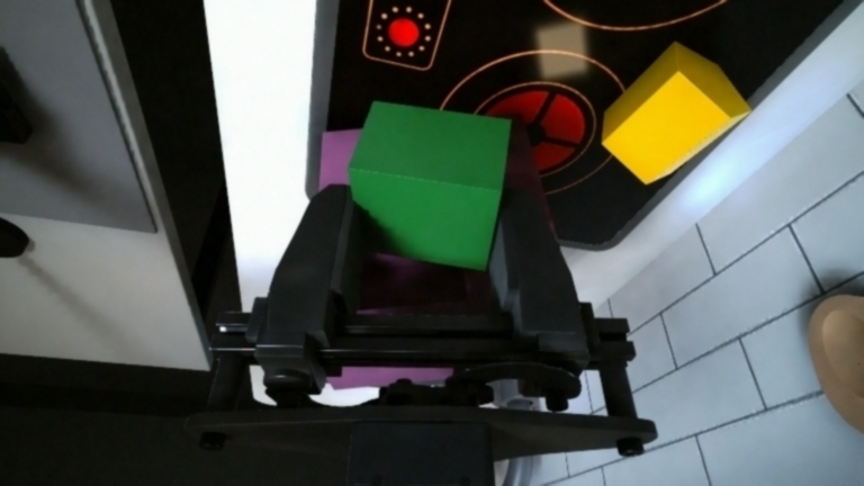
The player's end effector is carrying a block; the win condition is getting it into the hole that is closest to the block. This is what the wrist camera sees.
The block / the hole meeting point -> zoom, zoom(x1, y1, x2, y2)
zoom(270, 90, 600, 420)
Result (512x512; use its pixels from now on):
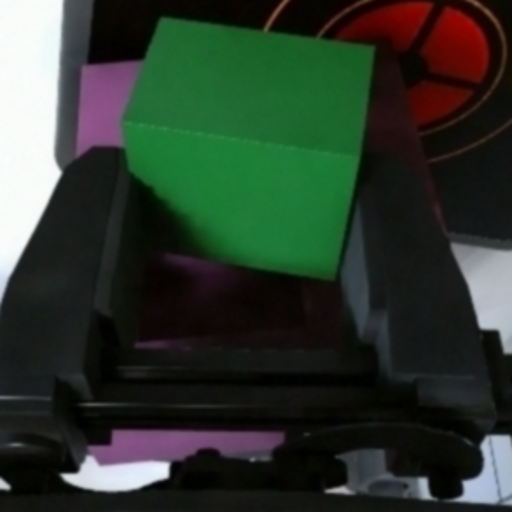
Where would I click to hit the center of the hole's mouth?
x=214, y=276
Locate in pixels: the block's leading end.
x=249, y=213
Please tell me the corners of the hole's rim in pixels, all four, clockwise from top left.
x=123, y=232, x=297, y=215, x=313, y=325, x=121, y=344
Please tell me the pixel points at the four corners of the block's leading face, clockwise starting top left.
x=174, y=152, x=349, y=179, x=334, y=281, x=143, y=249
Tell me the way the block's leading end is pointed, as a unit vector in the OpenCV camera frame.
[-0.02, 0.57, 0.82]
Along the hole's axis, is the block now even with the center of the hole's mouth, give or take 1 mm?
No
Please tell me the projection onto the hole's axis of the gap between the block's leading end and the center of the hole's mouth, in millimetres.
24.9 mm
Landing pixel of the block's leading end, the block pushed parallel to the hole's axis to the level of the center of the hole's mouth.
x=255, y=276
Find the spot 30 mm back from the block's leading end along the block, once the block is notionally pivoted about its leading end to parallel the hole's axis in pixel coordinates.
x=240, y=109
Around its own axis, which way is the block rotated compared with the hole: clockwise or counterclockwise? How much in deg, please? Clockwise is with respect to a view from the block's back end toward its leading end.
Clockwise, 15 degrees
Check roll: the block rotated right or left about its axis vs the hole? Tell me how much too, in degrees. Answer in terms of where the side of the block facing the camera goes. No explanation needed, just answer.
Left, 15 degrees
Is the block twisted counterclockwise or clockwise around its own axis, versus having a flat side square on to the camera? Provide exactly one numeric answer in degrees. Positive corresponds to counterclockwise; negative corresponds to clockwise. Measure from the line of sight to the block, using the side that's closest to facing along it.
-9
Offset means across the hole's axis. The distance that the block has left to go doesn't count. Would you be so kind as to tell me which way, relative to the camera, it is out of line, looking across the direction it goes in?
Toward the camera
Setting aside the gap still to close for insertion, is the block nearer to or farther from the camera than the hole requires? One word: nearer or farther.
nearer
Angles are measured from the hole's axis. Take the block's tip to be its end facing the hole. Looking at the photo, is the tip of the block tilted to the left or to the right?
To the left.
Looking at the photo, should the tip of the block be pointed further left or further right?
It should be pointed further right.
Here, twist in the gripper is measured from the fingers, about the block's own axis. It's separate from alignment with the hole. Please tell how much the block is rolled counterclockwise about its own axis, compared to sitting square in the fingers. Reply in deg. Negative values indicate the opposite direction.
-10
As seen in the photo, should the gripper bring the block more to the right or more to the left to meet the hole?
It should bring it more to the left.
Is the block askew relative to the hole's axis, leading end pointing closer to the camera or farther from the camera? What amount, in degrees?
Farther, 1 degree
